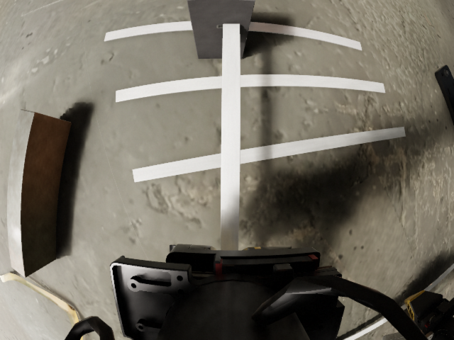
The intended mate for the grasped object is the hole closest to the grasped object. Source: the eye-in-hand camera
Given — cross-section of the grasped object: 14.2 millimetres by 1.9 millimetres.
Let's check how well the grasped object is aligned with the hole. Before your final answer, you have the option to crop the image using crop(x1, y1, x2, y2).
crop(190, 10, 290, 110)
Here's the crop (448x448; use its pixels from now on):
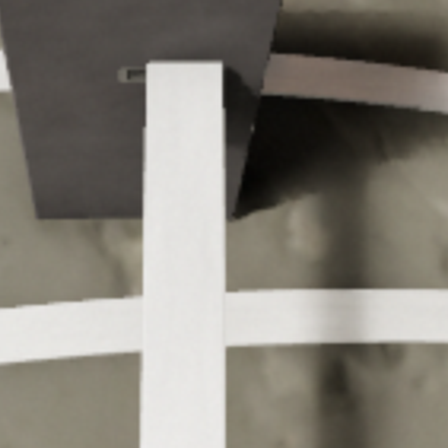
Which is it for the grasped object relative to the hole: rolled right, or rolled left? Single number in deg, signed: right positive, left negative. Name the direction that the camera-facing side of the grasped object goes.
-4
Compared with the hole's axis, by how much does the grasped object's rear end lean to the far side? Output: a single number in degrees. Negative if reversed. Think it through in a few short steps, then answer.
If it were straight, the grasped object would be seen about 52° from end-on
It's seen about 55° from end-on
Its rear end leans 55 - 52 = 3° to the far side, so its leading end points to the near side
=> 3
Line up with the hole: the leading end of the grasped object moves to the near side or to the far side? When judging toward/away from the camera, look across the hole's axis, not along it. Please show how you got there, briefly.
Leading end at [184, 65], hole at [170, 76]
Gap along the axis ≈ 0.6 mm
Pushed straight in, it lands at [184, 62]
Its miss has a component of 13.1 px to the near side
Scale that way ≈ 2.98 px/mm
Offset = 13.1 / 2.98 = 4.4 mm
=> far side
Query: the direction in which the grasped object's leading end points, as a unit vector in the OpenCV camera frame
[0.01, -1.00, -0.08]
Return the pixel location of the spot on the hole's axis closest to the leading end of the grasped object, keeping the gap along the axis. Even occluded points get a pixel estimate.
[170, 78]
